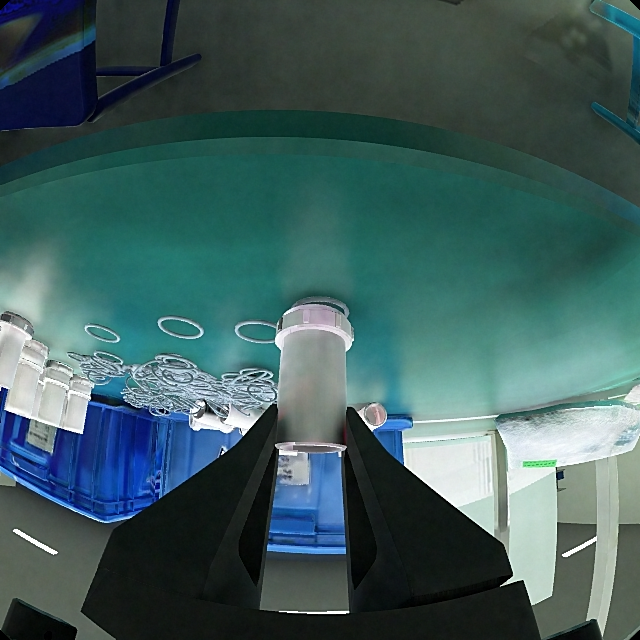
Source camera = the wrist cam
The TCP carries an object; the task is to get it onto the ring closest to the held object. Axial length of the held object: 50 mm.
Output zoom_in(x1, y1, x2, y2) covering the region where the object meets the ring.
zoom_in(170, 280, 390, 500)
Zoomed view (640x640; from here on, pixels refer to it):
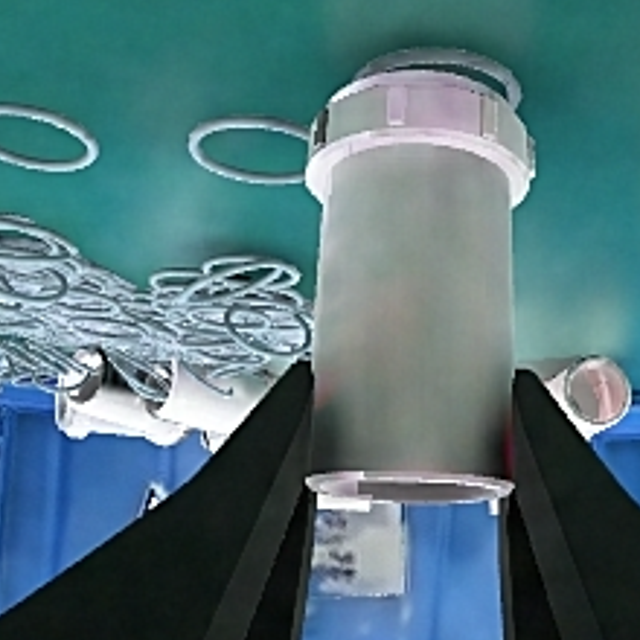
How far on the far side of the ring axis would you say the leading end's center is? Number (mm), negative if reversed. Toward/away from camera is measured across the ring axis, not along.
0
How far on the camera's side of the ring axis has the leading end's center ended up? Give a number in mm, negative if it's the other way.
0
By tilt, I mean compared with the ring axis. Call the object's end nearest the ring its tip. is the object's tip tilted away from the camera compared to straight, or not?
yes
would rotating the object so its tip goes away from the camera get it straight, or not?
no
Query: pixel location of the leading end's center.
[419, 120]
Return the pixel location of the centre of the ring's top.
[434, 101]
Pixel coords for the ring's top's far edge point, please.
[433, 138]
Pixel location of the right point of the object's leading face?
[515, 123]
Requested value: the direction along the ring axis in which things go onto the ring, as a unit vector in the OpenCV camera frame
[0.02, -0.89, 0.45]
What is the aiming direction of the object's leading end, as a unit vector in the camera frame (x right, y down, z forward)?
[0.02, -0.85, 0.52]
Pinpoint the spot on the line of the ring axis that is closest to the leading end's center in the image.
[434, 121]
